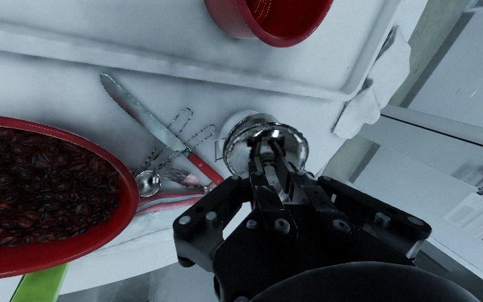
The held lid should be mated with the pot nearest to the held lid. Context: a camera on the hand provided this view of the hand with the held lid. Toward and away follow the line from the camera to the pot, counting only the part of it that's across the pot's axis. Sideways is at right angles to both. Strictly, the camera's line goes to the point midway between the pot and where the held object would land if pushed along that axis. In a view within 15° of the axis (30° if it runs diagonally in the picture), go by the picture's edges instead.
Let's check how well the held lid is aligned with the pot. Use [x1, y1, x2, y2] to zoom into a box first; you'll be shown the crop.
[130, 70, 320, 260]
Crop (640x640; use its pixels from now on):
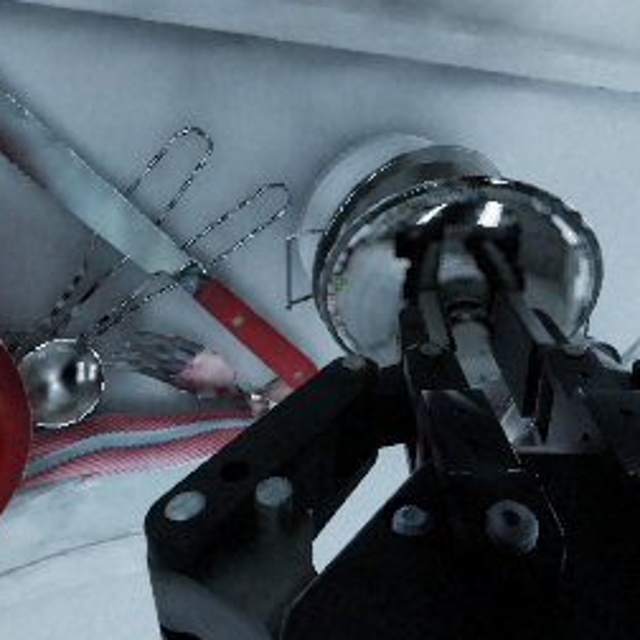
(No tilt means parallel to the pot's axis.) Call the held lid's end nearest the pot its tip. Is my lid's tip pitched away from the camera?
Yes.
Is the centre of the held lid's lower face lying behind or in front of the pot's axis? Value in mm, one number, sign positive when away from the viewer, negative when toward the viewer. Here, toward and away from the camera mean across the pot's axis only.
-21.1
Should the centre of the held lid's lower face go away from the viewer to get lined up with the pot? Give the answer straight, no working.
Yes
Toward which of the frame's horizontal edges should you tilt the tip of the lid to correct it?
Toward the bottom edge
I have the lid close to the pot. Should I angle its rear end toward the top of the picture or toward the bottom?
Top
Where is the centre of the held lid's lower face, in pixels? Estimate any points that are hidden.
[458, 296]
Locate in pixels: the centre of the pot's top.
[421, 259]
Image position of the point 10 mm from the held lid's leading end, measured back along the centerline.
[462, 317]
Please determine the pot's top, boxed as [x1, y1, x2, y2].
[313, 147, 515, 352]
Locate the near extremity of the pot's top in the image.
[351, 193]
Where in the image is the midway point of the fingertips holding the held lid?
[465, 321]
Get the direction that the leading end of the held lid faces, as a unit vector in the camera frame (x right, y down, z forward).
[-0.01, -0.65, 0.76]
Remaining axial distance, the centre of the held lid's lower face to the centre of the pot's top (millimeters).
45.8 mm
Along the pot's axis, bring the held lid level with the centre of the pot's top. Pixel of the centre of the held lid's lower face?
[394, 235]
